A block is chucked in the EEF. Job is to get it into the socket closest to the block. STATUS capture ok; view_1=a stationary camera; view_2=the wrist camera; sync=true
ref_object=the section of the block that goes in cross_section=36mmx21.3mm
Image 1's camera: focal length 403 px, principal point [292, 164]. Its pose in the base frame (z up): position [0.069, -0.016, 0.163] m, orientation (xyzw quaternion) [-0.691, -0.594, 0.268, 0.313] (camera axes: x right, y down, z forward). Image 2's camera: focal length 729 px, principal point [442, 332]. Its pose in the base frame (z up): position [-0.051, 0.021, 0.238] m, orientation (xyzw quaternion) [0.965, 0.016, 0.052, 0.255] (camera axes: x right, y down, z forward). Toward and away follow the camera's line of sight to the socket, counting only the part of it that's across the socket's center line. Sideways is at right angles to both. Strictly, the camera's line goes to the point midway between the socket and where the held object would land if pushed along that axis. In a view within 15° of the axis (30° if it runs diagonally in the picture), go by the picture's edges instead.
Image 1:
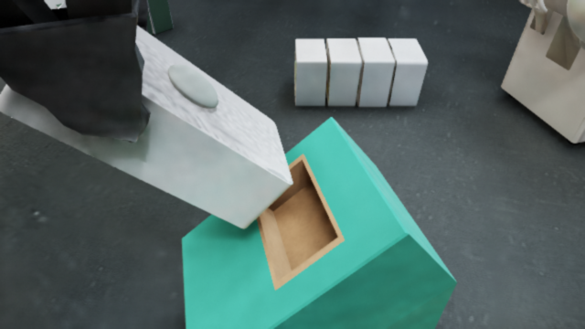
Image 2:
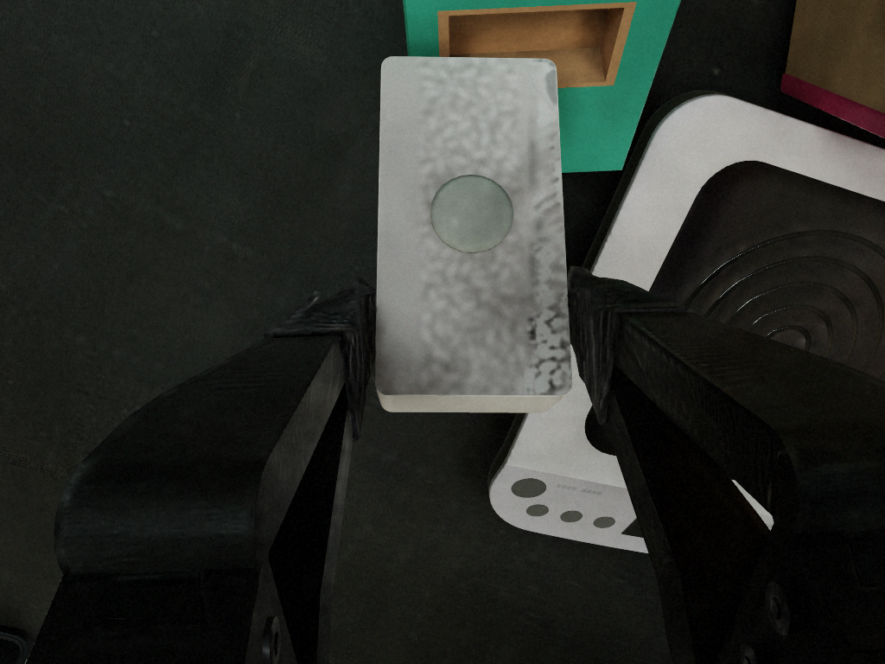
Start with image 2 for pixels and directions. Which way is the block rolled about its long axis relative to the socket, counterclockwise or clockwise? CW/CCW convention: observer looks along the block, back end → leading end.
Clockwise

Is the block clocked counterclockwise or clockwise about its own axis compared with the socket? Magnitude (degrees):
Clockwise, 3°

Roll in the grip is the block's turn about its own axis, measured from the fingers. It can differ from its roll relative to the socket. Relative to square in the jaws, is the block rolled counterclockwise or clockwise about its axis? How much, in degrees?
Clockwise, 1°

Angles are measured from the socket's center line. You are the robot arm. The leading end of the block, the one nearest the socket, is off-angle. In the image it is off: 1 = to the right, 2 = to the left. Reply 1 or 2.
1

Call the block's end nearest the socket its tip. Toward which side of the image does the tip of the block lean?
Right

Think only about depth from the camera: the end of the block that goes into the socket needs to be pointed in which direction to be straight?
Away from the camera
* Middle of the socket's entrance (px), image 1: [290, 214]
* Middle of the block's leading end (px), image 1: [262, 172]
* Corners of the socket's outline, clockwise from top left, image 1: [254, 197], [302, 159], [338, 237], [276, 281]
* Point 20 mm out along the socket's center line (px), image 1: [248, 182]
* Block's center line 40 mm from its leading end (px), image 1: [154, 107]
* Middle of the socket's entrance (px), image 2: [531, 50]
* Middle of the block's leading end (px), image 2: [466, 86]
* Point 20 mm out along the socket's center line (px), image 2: [539, 123]
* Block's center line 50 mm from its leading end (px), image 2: [467, 305]
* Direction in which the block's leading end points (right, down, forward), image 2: [0.00, -0.97, 0.25]
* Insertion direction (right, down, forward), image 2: [-0.04, -0.92, 0.39]
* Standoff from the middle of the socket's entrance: 9 mm
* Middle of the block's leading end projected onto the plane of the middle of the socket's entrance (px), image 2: [464, 55]
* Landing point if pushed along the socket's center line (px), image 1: [278, 185]

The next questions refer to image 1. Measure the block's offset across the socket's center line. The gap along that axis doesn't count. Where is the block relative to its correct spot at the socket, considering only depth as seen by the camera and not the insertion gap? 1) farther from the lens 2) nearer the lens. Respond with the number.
1

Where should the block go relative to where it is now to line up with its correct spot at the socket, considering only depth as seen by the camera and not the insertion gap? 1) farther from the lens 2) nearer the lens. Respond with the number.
2
